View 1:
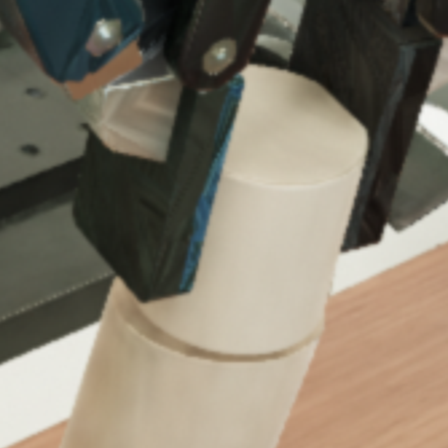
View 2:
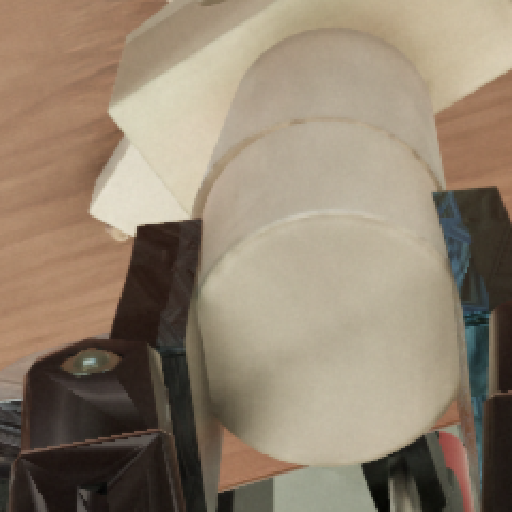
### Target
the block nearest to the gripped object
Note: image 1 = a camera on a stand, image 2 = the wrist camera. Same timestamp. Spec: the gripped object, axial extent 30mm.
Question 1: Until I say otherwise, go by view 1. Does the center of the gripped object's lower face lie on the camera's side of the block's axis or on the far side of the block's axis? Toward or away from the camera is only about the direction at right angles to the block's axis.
Camera's side

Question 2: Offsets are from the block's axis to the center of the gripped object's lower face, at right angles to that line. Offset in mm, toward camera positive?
2 mm

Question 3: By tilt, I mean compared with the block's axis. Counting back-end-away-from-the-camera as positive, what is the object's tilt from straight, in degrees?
-5.2 degrees

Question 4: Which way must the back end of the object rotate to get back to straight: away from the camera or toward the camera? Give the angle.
Away from the camera, 5.2°

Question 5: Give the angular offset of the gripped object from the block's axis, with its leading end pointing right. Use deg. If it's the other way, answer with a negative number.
-3.1

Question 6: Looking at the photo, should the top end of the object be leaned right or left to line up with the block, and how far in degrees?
Left, 3.1°
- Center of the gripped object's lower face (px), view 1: [225, 292]
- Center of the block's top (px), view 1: [218, 300]
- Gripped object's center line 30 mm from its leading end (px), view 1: [266, 121]
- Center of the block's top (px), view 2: [320, 238]
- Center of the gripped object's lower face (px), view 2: [322, 235]
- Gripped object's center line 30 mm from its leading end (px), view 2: [331, 345]
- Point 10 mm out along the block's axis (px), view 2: [322, 279]
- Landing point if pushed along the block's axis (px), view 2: [322, 225]
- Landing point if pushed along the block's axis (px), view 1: [222, 307]
